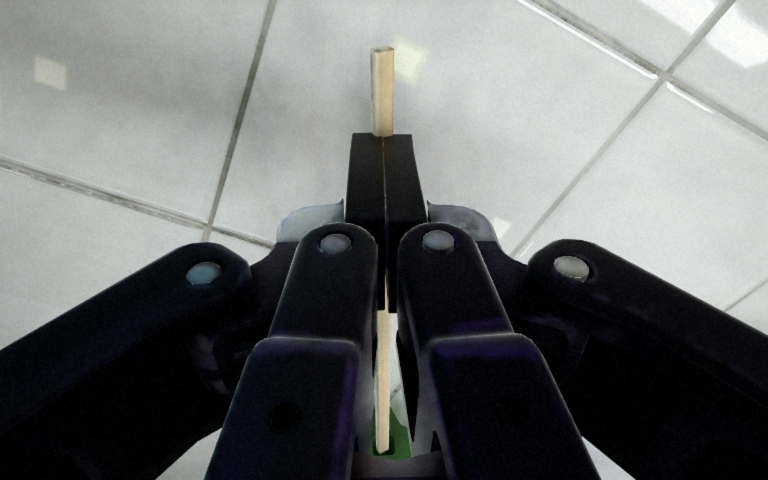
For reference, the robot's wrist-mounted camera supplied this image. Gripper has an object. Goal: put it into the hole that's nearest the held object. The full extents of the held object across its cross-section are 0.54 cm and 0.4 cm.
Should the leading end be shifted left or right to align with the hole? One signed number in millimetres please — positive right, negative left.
0.6
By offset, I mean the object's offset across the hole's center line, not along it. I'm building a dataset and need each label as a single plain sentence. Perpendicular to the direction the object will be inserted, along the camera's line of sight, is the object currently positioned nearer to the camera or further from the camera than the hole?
It is positioned nearer to the camera.
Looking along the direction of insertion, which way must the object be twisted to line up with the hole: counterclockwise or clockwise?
clockwise
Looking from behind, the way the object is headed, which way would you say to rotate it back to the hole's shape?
Clockwise.
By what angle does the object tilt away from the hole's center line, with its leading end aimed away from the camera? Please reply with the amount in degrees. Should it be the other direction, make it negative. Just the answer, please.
2
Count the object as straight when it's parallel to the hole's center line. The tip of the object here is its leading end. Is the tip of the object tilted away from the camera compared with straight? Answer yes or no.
yes
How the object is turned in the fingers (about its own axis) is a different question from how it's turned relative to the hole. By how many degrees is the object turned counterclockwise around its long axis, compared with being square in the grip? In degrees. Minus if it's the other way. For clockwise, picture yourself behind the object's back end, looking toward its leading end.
26
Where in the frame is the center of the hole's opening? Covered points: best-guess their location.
(383, 445)
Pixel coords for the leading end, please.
(382, 447)
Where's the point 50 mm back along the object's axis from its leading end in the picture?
(382, 391)
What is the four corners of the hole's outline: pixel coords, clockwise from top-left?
(372, 436), (394, 435), (395, 454), (372, 455)
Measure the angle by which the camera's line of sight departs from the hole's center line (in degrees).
26°
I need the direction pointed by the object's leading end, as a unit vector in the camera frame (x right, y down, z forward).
[0.00, 0.75, 0.66]
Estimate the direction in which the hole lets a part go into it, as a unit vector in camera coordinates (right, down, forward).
[0.00, 0.77, 0.63]
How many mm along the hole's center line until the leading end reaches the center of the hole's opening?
3.9 mm
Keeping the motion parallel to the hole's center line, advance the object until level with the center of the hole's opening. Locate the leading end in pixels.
(382, 451)
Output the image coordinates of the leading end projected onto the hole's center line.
(383, 441)
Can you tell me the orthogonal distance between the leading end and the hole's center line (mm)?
3.1 mm
